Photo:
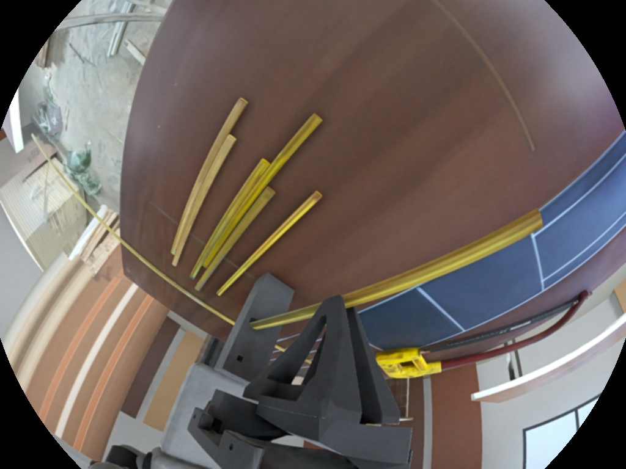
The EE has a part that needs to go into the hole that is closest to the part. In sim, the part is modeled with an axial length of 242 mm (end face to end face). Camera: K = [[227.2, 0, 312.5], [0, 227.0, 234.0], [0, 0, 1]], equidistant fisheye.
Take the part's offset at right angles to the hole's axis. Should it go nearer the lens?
No

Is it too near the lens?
Yes

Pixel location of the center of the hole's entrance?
[255, 322]

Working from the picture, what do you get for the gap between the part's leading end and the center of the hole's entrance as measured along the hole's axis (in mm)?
2 mm

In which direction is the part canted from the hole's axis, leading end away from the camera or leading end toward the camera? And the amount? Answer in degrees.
away, 2°

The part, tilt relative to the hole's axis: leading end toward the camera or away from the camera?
away

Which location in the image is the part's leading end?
[253, 326]

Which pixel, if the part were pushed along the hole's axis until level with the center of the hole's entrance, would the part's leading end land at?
[253, 326]

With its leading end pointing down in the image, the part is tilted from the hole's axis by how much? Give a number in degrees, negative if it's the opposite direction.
-6

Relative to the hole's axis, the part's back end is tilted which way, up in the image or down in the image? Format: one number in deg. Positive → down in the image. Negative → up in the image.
6
